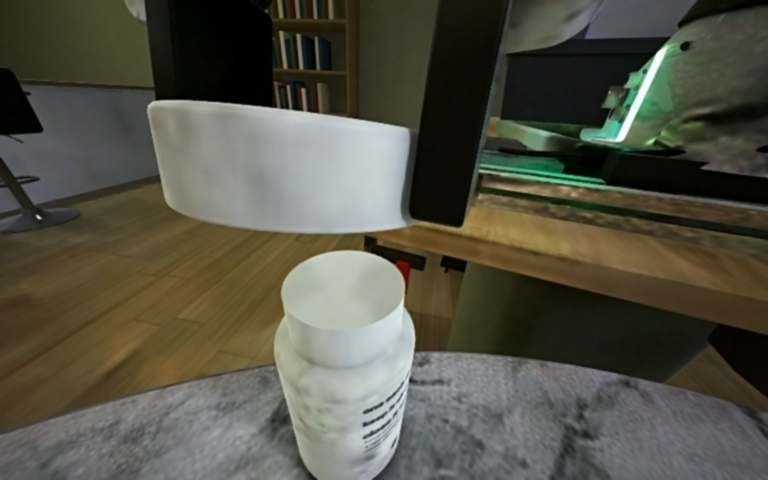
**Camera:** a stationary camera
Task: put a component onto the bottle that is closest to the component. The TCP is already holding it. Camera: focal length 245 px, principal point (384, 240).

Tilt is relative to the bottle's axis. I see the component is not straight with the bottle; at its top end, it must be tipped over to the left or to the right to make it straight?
It must be tipped to the left.
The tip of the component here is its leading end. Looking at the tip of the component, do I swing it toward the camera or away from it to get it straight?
Away
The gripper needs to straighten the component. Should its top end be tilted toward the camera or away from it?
toward
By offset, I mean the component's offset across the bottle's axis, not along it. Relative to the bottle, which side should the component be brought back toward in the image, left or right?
Right
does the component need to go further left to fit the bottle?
no
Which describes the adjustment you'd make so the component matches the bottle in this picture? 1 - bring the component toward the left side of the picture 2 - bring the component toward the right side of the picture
2
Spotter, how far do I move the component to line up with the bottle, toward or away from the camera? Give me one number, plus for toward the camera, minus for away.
-17 mm
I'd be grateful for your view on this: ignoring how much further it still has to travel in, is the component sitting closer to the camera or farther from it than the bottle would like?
closer
